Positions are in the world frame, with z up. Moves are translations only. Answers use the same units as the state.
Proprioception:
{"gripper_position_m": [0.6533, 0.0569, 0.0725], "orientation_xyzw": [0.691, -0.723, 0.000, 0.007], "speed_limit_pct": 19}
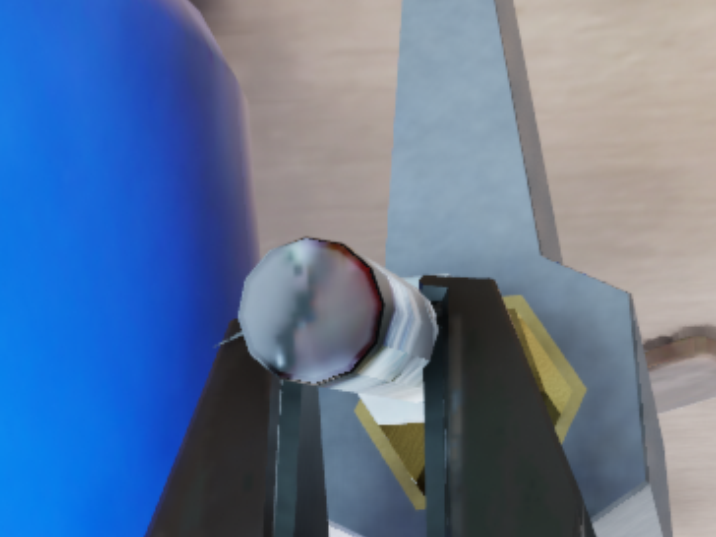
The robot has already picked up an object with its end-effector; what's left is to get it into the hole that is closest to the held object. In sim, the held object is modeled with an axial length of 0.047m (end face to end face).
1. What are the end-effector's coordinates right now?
[0.6533, 0.0569, 0.0725]

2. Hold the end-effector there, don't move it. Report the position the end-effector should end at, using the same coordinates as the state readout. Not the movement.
[0.6533, 0.0569, 0.0725]
